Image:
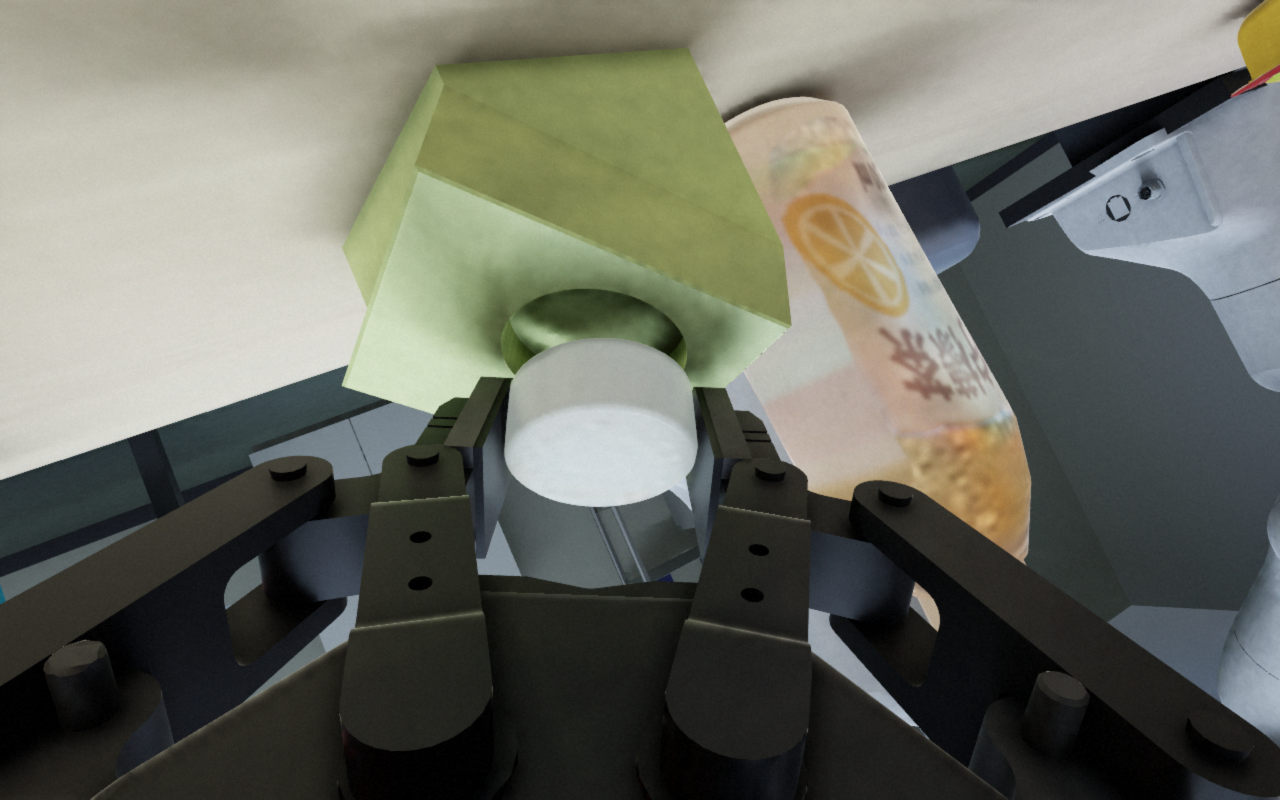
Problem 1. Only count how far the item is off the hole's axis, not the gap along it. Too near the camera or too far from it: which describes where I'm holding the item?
Too far from it.
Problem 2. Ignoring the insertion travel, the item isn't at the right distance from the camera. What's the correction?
Bring it closer to the camera.
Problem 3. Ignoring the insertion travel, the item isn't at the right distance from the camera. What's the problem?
It's too far from the camera.
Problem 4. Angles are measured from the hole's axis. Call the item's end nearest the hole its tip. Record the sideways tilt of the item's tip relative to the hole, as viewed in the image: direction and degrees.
Left, 5°
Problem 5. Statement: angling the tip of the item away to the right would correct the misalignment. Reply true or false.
true
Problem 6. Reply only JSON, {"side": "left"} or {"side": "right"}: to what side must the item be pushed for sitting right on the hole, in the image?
{"side": "left"}
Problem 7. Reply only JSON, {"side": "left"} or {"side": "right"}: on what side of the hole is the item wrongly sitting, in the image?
{"side": "right"}
